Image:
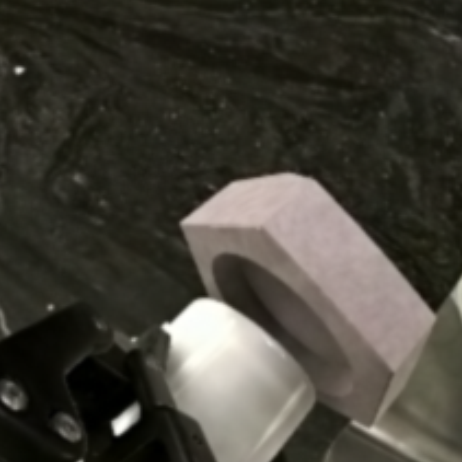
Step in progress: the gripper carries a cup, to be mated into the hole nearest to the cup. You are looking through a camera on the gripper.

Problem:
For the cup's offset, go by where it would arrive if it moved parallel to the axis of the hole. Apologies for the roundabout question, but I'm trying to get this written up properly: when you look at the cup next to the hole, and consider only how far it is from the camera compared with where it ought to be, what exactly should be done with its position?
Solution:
Move it closer to the camera
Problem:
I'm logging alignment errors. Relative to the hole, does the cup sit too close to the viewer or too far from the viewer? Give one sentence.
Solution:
It sits too far from the viewer.
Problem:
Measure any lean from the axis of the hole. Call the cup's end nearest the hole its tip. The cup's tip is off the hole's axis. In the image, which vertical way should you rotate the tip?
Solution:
Down
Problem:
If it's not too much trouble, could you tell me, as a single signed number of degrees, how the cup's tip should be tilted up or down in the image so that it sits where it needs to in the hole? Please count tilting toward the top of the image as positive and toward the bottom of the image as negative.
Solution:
-5°
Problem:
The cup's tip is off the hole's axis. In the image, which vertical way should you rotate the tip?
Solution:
Down
